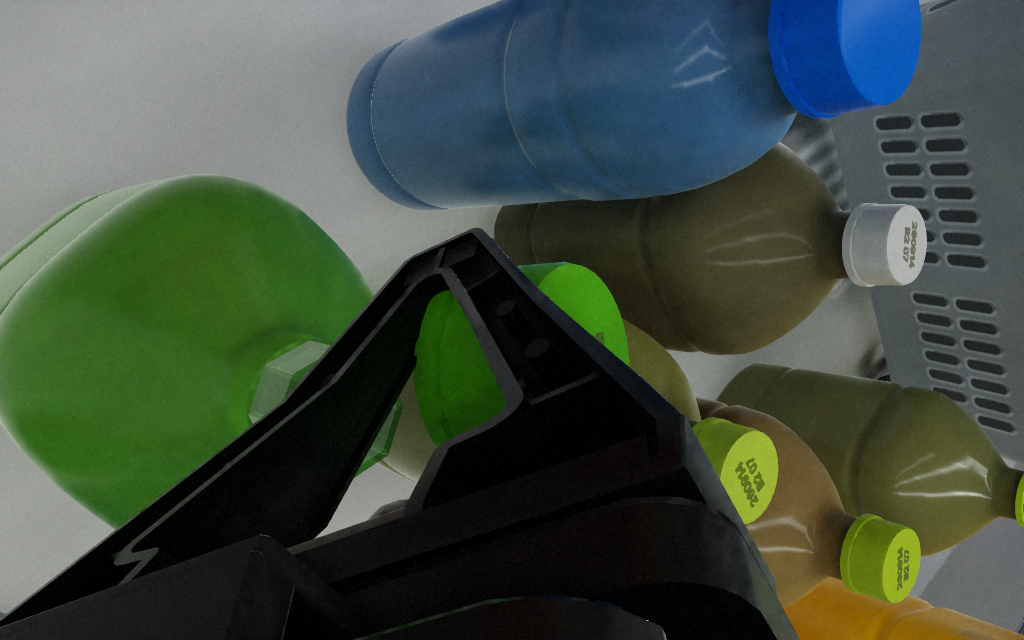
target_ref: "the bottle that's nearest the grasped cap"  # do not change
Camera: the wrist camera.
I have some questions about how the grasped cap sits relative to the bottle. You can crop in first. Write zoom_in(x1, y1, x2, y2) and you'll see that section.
zoom_in(60, 0, 610, 550)
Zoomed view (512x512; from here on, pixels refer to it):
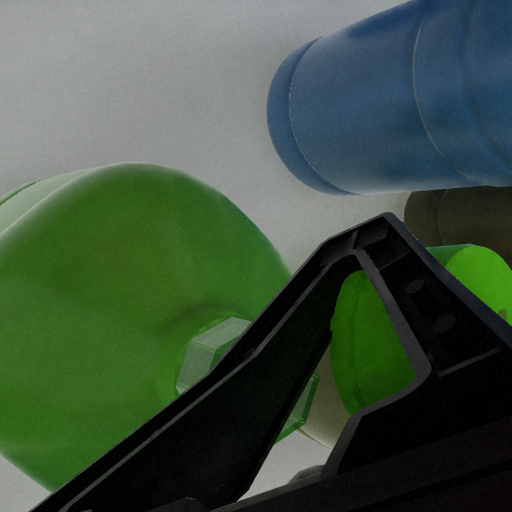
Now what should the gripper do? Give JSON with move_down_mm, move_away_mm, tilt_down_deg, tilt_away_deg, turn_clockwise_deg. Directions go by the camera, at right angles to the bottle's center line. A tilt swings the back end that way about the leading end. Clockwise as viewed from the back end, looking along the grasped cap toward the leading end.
{"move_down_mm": 14.8, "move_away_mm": -3.6, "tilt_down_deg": 12, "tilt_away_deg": -13, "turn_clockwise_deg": 0}
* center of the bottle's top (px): (262, 387)
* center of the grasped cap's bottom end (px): (396, 343)
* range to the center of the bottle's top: 15.4 cm
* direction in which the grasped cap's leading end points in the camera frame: [-0.80, 0.06, 0.60]
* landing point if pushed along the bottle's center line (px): (300, 322)
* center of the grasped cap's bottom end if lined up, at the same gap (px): (353, 423)
